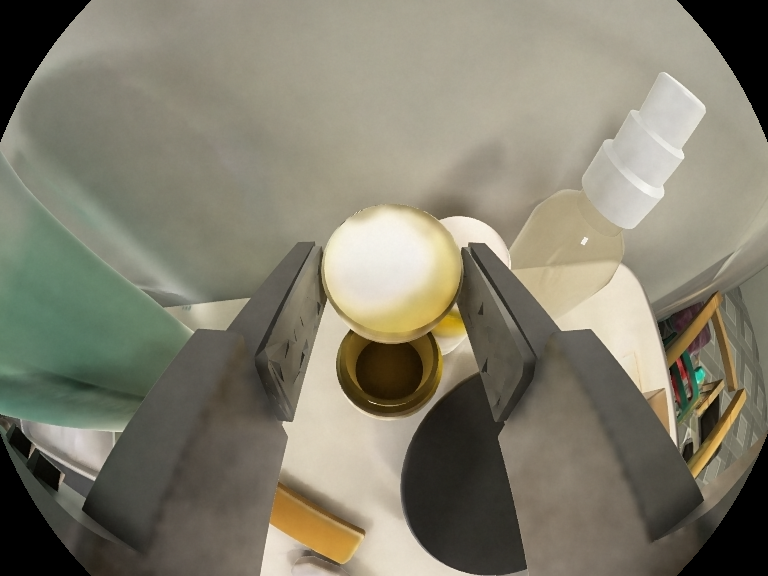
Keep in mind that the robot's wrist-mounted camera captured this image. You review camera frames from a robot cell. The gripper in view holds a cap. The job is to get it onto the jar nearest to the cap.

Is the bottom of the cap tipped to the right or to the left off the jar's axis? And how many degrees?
left, 1°
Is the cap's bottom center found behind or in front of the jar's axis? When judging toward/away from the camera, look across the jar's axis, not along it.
behind
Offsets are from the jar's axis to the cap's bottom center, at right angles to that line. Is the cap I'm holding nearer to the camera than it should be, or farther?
It's farther than it should be.
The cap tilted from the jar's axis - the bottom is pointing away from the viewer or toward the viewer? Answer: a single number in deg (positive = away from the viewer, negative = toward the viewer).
10
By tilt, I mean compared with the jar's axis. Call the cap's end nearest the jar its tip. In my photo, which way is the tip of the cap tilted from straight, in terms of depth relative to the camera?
Away from the camera
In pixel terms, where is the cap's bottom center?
(391, 282)
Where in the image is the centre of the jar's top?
(389, 356)
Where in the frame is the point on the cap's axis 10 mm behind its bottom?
(392, 269)
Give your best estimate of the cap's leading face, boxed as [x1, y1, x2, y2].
[330, 227, 451, 343]
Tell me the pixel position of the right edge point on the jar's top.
(439, 356)
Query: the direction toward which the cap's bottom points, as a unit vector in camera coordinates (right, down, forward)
[0.00, 0.27, 0.96]
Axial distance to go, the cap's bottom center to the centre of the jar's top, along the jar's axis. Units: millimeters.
Unclear from nearly end-on: probably 5 to 16 mm. A look from the side would settle it.
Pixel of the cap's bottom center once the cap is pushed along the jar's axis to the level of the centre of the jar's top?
(391, 295)
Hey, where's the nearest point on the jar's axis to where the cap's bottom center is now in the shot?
(389, 349)
